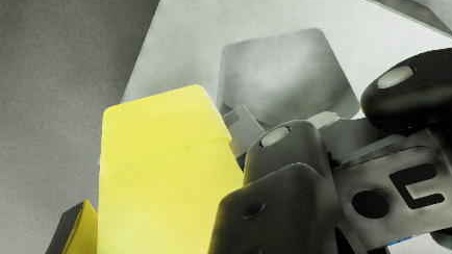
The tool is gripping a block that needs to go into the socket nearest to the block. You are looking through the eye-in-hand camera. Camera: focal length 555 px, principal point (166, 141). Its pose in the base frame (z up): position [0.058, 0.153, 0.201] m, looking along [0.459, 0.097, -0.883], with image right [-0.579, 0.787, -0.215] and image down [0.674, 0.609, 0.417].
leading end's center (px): (168, 156)
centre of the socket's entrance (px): (281, 97)
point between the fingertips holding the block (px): (175, 194)
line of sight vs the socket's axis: 20°
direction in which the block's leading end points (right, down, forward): [-0.09, -0.36, 0.93]
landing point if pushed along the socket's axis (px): (187, 115)

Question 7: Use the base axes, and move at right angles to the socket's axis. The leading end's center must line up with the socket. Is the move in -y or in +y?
+y

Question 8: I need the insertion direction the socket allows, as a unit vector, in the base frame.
[0.00, 0.00, -1.00]

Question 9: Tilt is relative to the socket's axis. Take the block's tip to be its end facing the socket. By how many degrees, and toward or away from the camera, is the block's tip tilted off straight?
8 degrees, away from the camera.

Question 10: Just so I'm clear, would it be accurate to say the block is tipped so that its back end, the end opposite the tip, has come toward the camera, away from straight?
Yes

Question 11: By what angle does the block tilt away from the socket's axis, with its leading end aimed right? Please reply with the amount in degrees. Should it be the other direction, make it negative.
-16

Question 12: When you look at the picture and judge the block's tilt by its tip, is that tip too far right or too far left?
The tip is too far left.

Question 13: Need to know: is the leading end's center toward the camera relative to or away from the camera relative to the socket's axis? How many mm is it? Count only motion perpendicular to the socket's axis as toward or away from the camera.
away, 14 mm

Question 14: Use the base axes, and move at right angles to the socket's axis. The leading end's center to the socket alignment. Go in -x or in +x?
-x

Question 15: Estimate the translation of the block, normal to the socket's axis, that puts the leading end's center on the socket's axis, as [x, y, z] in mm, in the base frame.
[-23.1, 17.6, 0.0]
